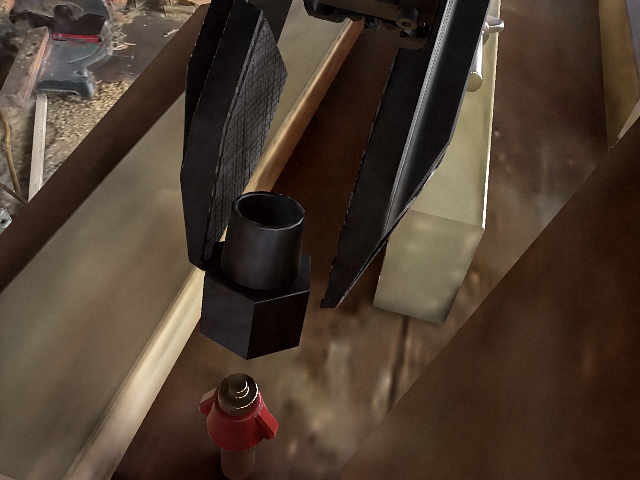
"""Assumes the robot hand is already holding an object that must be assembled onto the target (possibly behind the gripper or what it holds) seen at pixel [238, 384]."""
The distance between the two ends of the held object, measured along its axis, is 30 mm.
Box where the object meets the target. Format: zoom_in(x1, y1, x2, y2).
zoom_in(110, 200, 370, 460)
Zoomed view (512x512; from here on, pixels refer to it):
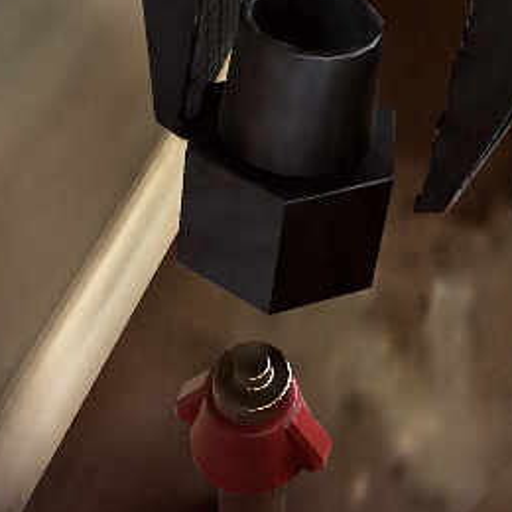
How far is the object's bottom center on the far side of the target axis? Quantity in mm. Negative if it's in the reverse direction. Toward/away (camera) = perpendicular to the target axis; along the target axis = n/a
-2.6
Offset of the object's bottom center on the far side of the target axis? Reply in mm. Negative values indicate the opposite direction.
-2.6
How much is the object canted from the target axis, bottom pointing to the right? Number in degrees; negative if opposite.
-5.2
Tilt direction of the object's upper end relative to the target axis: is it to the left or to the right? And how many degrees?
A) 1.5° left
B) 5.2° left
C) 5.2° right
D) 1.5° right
C
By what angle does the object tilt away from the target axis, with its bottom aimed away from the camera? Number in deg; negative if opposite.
-12.7
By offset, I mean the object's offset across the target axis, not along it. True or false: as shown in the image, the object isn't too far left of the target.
True
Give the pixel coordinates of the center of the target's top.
[252, 362]
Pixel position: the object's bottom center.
[279, 240]
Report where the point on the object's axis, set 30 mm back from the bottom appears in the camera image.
[312, 16]
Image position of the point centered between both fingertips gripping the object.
[276, 168]
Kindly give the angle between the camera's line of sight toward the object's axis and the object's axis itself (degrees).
49.0°
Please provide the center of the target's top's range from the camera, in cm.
15.9 cm
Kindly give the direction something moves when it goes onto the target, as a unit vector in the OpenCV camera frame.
[-0.10, 0.70, 0.71]
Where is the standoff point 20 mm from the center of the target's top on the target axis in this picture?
[253, 279]
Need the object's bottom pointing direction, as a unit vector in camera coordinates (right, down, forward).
[-0.18, 0.83, 0.53]
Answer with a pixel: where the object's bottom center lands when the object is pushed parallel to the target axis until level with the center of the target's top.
[275, 379]
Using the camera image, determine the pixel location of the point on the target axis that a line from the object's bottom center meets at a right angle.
[253, 221]
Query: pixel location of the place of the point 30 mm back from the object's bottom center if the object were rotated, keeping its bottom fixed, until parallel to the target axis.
[285, 55]
